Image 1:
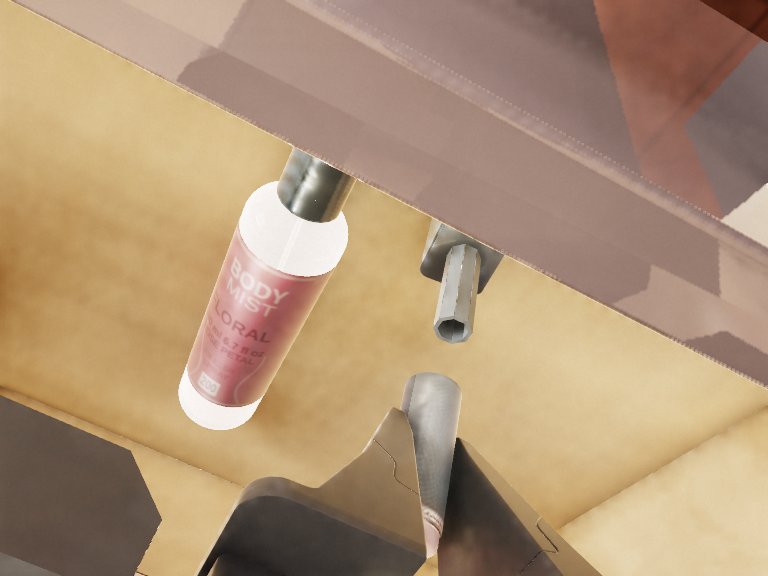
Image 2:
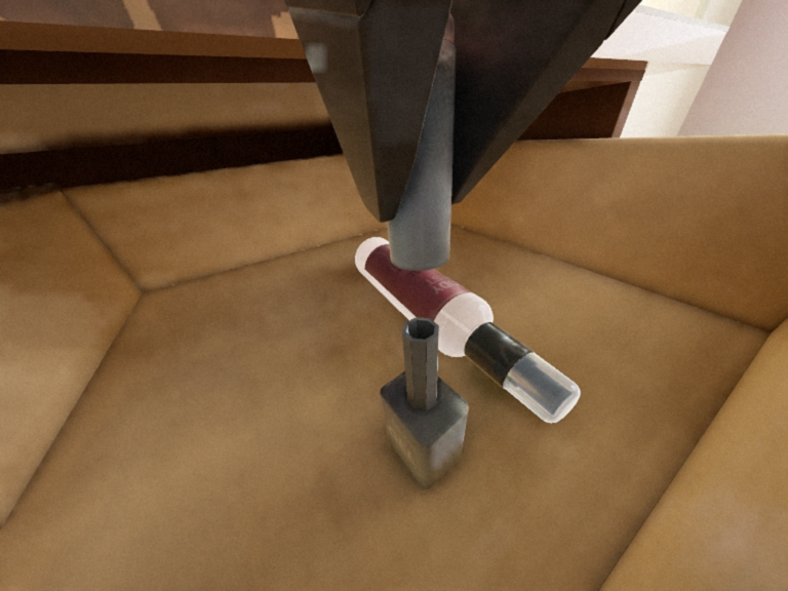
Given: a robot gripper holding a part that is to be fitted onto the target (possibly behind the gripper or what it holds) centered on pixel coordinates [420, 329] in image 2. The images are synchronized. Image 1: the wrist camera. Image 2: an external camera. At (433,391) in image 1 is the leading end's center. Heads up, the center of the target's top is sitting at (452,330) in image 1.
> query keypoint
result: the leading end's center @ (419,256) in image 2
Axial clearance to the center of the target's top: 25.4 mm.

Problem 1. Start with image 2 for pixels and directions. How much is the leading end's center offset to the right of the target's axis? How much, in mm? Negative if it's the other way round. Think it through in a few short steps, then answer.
Leading end at (419,256), target at (420,329)
Gap along the axis ≈ 25.4 mm
Pushed straight on, it lands at (421,322)
Its miss has a component of 0.6 px right
Scale that way ≈ 2.9 px/mm
Offset = 0.6 / 2.9 = 0.2 mm
Answer: 0.2

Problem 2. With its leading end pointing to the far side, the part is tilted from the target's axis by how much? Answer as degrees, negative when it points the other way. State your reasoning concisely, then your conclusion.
If it were straight, the part would be seen about 65° from end-on
It's seen about 65° from end-on
Its tail end leans 65 - 65 = 0°
Answer: 0

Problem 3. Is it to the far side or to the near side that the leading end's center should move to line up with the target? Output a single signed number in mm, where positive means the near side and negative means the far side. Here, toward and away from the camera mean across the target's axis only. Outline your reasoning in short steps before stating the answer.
Image 2: leading end at (419,256), target at (420,329)
Image 1: leading end at (433,391), target at (452,330)
Let g be the gap along the axis, d the offset away from image 2's camera, and s the offset to the right in image 2
s ≈ 0.2 mm
In image 2 it looks 21.0 mm out along the axis: 0.74 g + 0.67 d = 21.0
In image 1 it looks -2.9 mm across the axis (right is positive): -0.85 d - 0.53 s = -2.9
Solving: g = 25.4 mm, d = 3.3 mm
Answer: 3.3
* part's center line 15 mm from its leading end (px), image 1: (425,433)
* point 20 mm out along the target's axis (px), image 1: (445,376)
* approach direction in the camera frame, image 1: [0.20, -0.64, 0.74]
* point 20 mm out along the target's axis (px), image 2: (419,278)
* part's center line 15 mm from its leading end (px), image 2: (417,203)
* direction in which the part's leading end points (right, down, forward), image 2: [0.09, 0.83, 0.55]
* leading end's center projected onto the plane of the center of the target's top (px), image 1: (443,332)
